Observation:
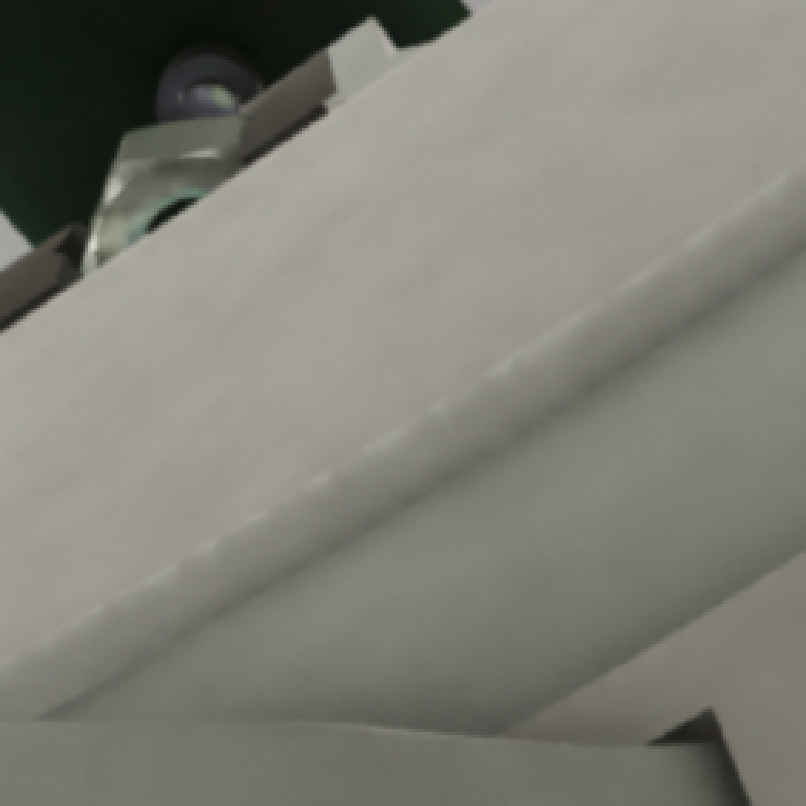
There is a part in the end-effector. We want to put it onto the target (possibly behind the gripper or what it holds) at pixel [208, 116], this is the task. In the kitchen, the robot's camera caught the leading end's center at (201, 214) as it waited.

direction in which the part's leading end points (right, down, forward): [-0.04, -0.27, 0.96]
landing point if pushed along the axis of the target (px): (212, 98)

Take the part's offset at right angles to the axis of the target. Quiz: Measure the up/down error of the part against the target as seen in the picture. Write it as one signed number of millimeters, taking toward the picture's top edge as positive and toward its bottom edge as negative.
+2.3 mm

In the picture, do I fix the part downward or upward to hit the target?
Fix it downward in the picture.
